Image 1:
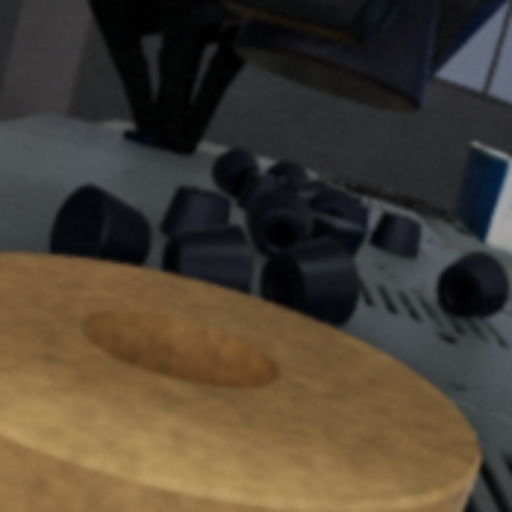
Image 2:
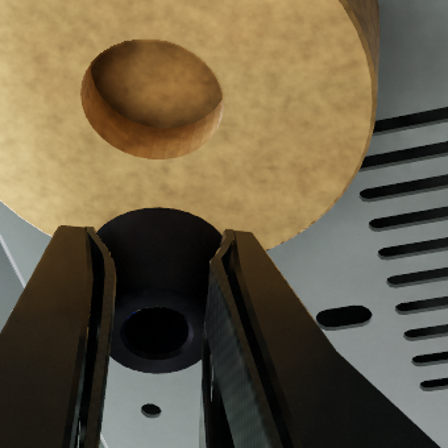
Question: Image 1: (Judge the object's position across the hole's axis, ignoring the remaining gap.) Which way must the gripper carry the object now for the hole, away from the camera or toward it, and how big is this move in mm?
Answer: Toward the camera, 2.9 mm.

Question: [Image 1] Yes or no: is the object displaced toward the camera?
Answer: No

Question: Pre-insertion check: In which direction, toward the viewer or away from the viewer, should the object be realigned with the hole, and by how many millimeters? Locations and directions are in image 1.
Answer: Toward the viewer, 2.9 mm

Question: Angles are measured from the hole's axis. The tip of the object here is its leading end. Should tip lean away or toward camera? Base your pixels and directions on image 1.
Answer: away

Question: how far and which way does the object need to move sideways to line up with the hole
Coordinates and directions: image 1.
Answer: 6.3 mm left

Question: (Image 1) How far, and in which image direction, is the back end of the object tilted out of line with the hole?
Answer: 3° to the right

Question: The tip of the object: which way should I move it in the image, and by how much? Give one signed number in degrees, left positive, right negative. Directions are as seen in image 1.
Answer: -3°

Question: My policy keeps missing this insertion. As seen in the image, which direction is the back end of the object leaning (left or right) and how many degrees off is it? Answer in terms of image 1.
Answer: Right, 3 degrees
